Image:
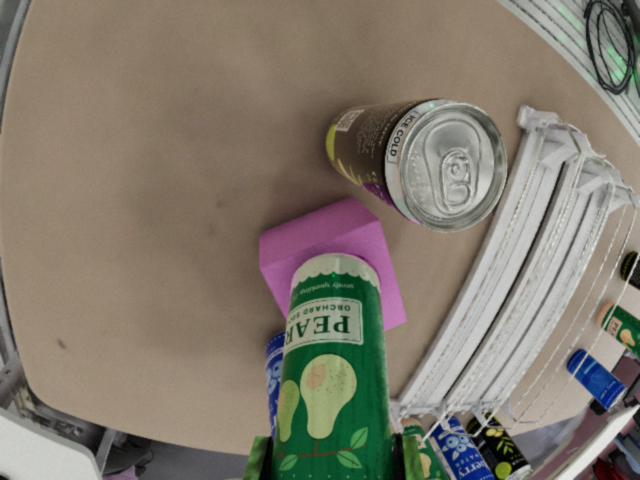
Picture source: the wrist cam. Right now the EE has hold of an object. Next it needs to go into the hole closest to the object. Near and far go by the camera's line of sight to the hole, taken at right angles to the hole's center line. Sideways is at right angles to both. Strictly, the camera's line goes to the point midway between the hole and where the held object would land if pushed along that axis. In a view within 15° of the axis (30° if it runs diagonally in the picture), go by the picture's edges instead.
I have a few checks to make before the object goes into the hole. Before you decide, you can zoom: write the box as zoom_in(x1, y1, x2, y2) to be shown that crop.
zoom_in(120, 100, 500, 480)
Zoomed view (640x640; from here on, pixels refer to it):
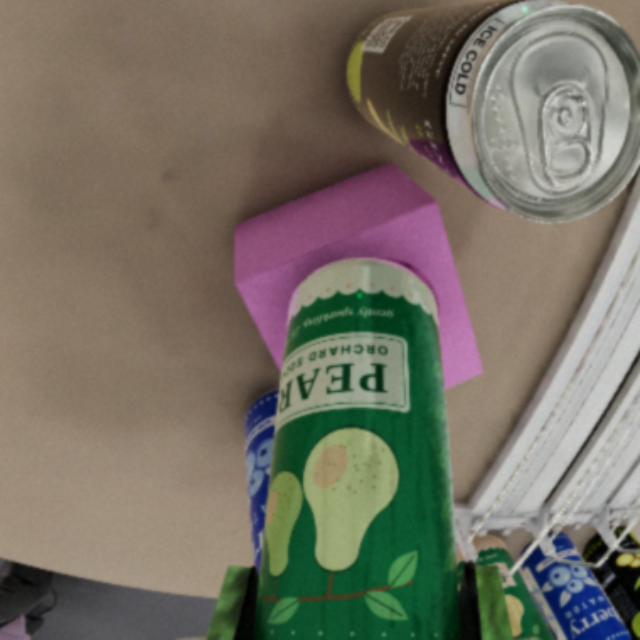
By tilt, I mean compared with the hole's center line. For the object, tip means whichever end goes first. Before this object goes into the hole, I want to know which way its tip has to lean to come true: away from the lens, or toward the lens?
Away from the lens
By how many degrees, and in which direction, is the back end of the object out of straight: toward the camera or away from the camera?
17°, away from the camera
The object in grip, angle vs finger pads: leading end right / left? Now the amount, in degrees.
0°
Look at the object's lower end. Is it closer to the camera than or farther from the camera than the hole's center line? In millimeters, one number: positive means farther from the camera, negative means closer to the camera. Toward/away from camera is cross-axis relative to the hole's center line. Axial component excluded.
-18.0
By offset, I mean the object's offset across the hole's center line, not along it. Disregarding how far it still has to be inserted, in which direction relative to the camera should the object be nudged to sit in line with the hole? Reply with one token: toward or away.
away
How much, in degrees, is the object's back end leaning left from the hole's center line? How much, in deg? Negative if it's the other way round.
20
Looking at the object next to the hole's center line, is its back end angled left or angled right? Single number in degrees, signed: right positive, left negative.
-20
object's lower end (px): (363, 300)
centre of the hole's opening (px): (373, 321)
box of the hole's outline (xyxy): [304, 258, 439, 378]
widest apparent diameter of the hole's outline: 138 px
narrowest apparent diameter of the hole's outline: 115 px
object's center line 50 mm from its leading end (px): (362, 426)
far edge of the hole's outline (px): (396, 370)
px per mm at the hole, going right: 2.5
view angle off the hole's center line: 33°
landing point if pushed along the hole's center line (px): (356, 286)
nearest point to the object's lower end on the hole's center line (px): (381, 337)
